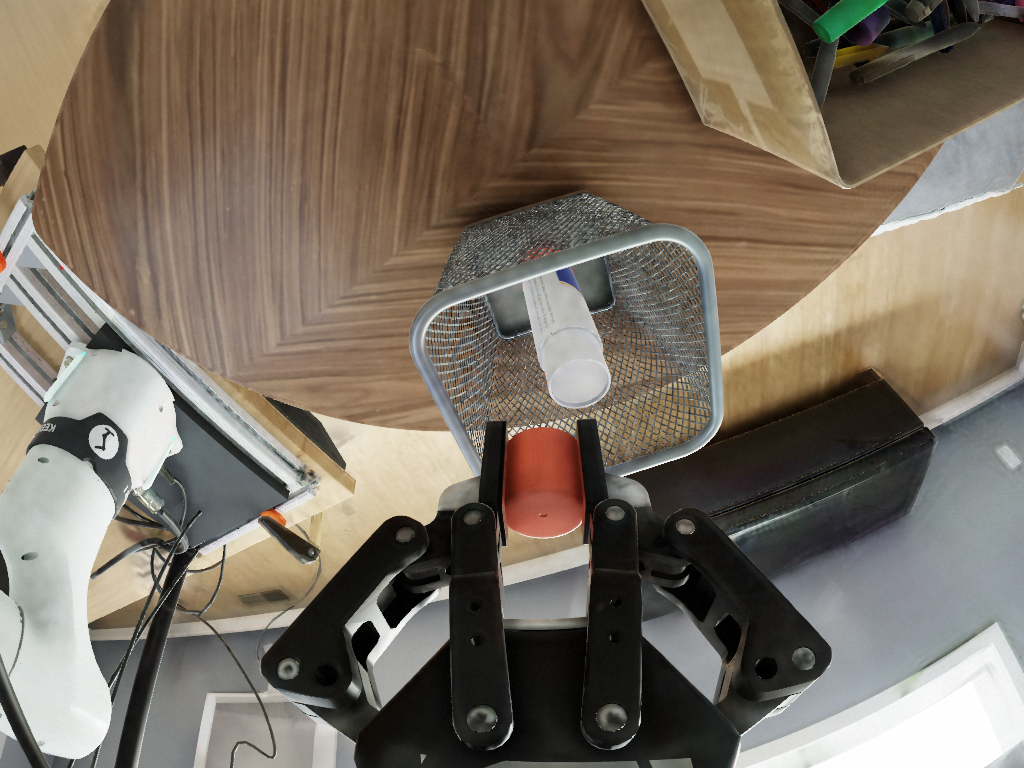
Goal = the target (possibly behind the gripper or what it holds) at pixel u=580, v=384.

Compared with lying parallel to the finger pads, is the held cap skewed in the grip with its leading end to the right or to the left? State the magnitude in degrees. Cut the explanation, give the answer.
0°
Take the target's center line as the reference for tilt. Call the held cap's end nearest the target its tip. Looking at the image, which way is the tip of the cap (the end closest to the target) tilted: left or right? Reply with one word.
right
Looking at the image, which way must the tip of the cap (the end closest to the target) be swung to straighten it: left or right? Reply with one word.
left
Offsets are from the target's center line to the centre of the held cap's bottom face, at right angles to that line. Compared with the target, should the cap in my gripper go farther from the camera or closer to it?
It should go closer to the camera.
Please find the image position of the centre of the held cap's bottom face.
[542, 455]
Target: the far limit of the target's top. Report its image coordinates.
[584, 407]
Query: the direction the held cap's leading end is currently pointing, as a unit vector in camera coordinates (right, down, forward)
[0.03, -0.62, 0.79]
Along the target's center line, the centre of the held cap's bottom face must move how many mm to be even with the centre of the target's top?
21.7 mm
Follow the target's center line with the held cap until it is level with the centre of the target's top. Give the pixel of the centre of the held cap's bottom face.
[535, 413]
